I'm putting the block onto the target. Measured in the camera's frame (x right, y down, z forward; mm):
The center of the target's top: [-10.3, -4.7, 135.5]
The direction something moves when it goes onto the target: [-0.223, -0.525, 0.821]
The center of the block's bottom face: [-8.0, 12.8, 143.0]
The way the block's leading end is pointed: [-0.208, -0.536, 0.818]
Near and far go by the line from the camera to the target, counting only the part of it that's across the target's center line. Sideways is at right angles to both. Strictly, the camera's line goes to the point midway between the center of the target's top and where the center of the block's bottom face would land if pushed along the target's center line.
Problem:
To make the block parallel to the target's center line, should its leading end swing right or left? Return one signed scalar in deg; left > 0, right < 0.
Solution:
1
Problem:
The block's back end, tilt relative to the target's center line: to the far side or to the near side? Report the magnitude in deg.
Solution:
0°
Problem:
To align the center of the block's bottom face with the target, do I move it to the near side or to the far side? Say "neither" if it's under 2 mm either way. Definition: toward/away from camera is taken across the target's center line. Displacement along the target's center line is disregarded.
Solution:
near side
